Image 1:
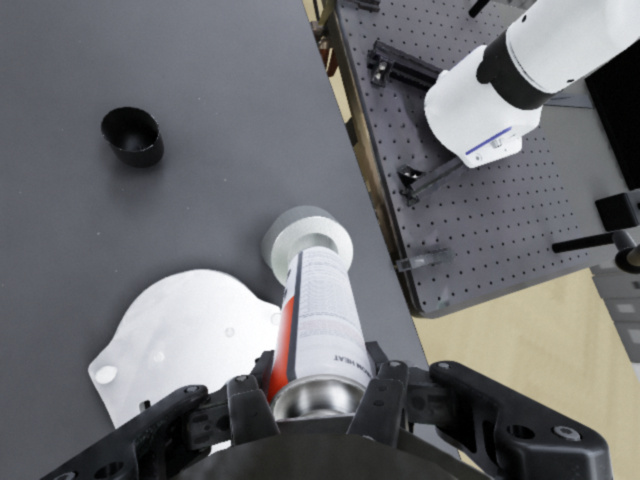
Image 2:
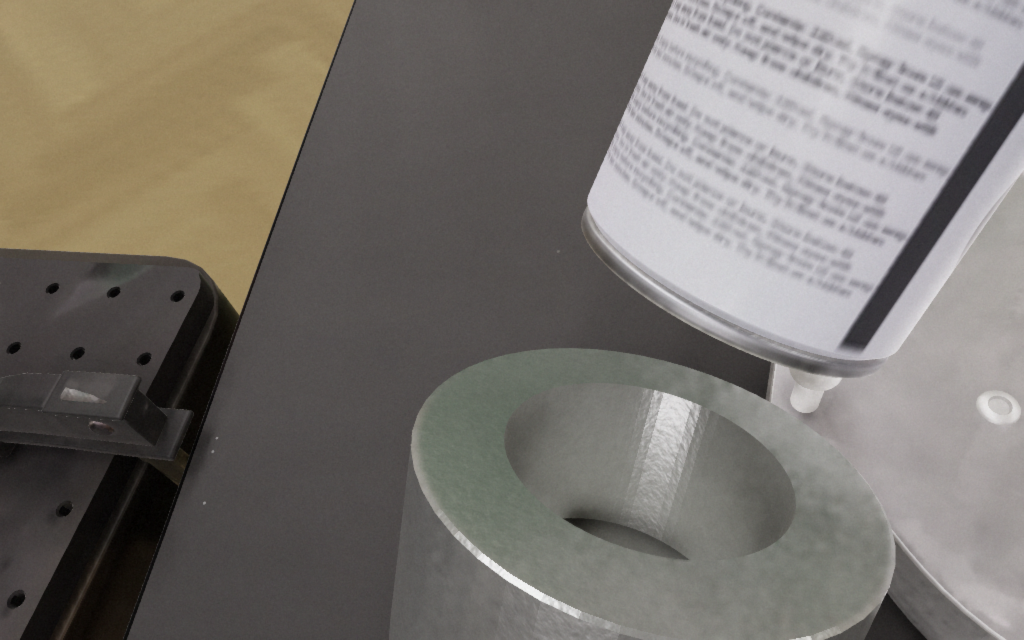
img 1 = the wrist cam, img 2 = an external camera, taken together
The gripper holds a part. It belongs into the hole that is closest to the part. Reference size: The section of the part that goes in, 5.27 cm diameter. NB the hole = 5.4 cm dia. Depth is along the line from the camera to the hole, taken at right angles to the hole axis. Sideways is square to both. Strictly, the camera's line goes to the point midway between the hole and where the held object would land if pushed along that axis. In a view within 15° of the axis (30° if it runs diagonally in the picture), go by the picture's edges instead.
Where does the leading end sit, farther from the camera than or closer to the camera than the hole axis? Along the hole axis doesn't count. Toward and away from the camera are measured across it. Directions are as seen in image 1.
closer
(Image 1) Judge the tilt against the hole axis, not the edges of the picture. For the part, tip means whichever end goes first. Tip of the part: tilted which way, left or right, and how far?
11° to the right
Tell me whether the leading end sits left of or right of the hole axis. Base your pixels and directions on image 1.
left
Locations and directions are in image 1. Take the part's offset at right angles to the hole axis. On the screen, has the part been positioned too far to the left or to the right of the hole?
It has been positioned too far to the left.
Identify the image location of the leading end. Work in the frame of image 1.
[317, 271]
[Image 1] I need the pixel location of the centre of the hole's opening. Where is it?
[313, 257]
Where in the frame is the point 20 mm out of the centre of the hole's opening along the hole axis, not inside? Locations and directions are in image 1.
[317, 265]
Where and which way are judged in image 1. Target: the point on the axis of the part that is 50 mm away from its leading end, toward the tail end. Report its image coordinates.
[318, 303]
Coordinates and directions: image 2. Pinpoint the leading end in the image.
[727, 283]
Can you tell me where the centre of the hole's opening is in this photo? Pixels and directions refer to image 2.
[647, 457]
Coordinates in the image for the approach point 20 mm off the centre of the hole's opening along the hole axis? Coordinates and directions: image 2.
[673, 363]
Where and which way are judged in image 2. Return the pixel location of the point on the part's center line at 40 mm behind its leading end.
[863, 38]
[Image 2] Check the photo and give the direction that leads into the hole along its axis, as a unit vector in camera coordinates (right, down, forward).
[-0.15, 0.90, 0.41]
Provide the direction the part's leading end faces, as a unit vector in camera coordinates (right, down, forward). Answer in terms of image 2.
[-0.35, 0.83, 0.43]
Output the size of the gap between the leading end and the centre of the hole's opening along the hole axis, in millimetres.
37.4 mm
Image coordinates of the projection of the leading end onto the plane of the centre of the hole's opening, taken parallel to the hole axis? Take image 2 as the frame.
[672, 472]
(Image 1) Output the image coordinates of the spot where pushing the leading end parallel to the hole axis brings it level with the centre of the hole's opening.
[308, 255]
